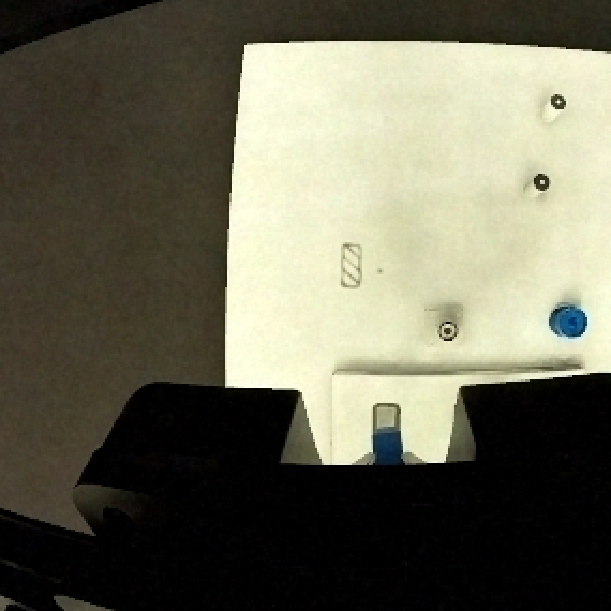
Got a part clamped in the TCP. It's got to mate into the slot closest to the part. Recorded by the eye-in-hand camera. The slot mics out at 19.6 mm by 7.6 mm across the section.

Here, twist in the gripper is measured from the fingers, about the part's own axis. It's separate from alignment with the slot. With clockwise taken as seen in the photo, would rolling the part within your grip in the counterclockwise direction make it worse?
Yes
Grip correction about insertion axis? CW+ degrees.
+5.7°
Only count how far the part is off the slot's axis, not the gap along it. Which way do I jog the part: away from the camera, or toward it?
away
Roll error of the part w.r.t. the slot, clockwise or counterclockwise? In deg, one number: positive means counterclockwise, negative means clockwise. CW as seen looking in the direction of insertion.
7.8
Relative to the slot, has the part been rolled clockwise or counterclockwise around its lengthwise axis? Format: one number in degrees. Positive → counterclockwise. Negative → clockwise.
7.8
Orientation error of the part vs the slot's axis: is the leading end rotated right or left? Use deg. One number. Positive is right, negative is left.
-1.3
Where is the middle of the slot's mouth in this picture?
x=386, y=428
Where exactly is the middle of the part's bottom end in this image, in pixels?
x=389, y=450
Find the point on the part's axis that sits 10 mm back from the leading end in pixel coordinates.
x=390, y=461
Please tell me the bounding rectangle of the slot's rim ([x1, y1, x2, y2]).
[377, 407, 395, 449]
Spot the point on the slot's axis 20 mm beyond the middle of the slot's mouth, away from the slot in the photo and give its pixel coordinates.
x=386, y=442
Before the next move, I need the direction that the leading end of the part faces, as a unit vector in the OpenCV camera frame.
[-0.01, 0.10, 0.99]
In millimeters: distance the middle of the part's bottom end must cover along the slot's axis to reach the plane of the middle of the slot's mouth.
Hard to tell at this size: about 37 to 61 mm. A closer look would settle it.
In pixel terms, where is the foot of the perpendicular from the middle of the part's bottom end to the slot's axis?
x=385, y=461
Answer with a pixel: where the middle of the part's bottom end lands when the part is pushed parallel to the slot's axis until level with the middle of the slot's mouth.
x=389, y=419
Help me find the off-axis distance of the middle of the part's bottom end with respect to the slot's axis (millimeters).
5
